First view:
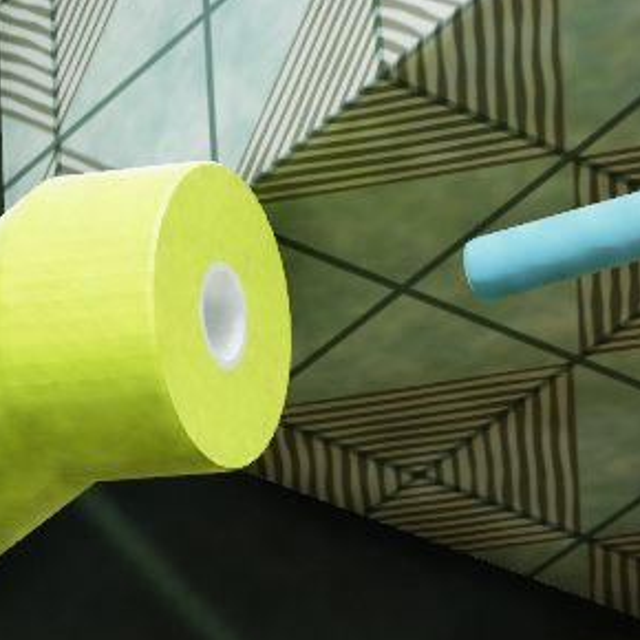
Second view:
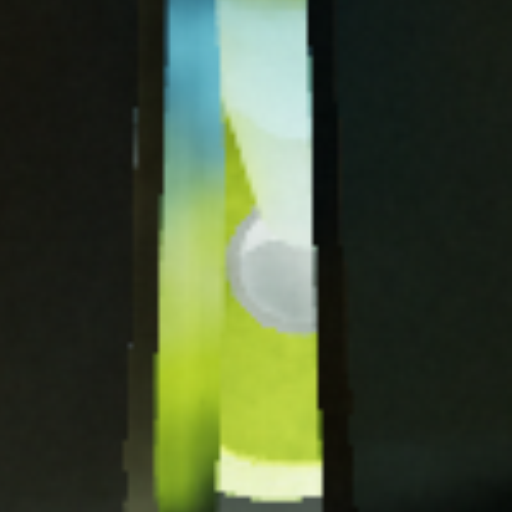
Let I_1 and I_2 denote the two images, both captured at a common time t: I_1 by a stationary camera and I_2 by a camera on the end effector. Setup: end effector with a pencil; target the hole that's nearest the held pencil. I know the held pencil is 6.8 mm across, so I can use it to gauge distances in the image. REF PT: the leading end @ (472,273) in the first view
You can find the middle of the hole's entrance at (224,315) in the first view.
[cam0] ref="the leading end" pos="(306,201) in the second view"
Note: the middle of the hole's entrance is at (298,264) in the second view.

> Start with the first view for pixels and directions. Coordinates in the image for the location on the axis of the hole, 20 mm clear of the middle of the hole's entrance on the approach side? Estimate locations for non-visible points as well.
(395,299)
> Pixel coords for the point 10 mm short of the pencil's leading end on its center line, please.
(561,247)
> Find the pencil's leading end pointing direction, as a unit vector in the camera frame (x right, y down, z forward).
[-0.89, 0.27, 0.36]
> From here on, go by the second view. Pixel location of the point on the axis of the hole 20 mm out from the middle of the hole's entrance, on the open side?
(326,205)
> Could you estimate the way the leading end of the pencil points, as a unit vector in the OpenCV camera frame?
[-0.02, -0.01, 1.00]
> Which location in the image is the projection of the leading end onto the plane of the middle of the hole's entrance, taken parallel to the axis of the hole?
(268,284)
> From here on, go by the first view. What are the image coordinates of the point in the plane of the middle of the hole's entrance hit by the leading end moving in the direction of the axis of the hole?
(231,295)
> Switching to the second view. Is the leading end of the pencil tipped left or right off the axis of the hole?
Right
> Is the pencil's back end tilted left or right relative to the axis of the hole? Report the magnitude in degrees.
7 deg left
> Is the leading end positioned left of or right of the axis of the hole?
Left
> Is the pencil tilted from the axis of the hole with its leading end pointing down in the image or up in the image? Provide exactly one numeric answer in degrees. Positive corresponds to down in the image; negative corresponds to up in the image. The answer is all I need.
-9
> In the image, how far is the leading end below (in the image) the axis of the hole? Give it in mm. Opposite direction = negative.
1.7
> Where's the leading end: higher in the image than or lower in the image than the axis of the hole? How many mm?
1.7 mm lower
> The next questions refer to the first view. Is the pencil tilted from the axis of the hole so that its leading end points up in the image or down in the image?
Down
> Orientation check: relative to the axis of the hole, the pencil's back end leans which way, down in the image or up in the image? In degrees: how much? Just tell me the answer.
10 deg up
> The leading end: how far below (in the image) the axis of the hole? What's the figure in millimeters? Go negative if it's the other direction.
-2.0
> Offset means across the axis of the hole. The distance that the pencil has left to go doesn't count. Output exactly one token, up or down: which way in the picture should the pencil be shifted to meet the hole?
down
